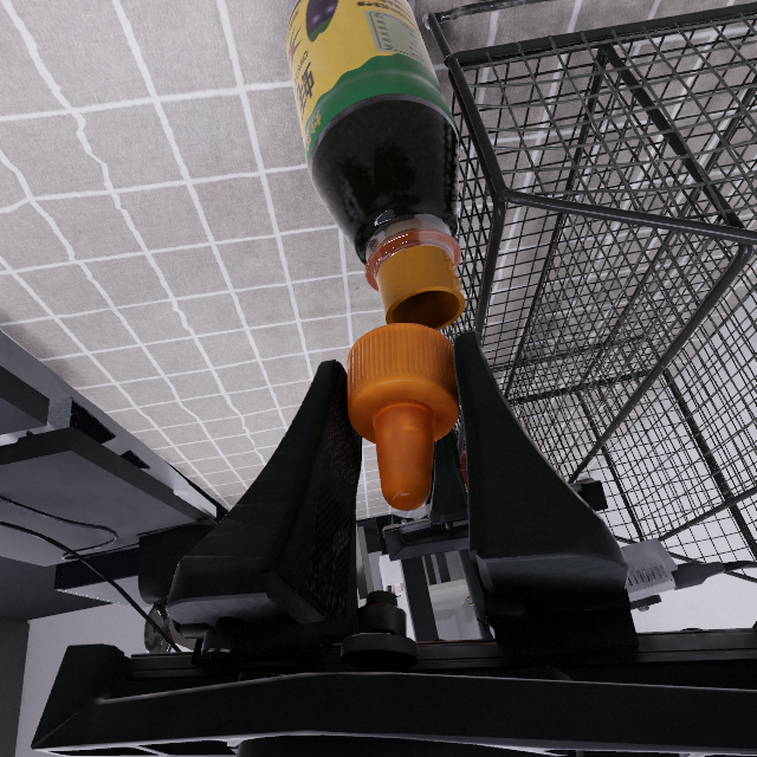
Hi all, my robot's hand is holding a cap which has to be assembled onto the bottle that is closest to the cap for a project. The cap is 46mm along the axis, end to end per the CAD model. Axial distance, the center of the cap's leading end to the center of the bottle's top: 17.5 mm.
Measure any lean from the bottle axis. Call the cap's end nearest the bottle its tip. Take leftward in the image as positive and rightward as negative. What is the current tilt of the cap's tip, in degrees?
-7°

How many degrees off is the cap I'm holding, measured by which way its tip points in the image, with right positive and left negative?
7°

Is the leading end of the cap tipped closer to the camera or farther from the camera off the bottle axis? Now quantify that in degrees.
farther, 17°

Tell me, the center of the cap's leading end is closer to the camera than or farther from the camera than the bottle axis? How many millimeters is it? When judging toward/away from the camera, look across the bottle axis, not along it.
closer, 4 mm

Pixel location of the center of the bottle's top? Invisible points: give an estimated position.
(425, 312)

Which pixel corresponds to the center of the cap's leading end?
(402, 363)

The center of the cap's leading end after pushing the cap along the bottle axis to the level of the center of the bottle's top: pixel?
(390, 314)

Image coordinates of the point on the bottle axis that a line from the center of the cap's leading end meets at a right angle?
(438, 360)
